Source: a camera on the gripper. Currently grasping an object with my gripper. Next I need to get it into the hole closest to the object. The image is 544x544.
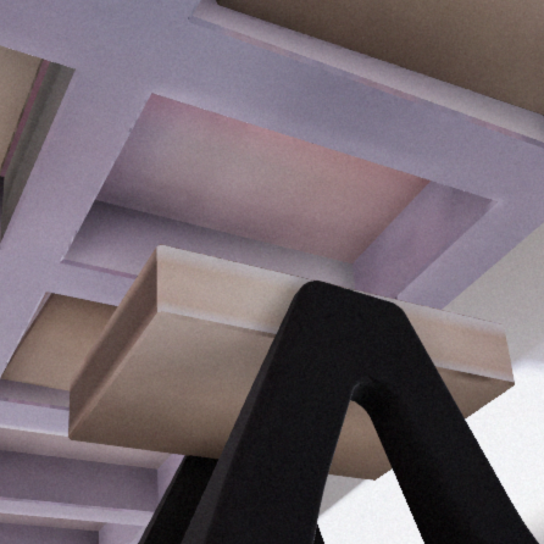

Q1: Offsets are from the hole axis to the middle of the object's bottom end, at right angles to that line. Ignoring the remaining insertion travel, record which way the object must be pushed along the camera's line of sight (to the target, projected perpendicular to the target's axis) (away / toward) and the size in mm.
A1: Away, 2.0 mm
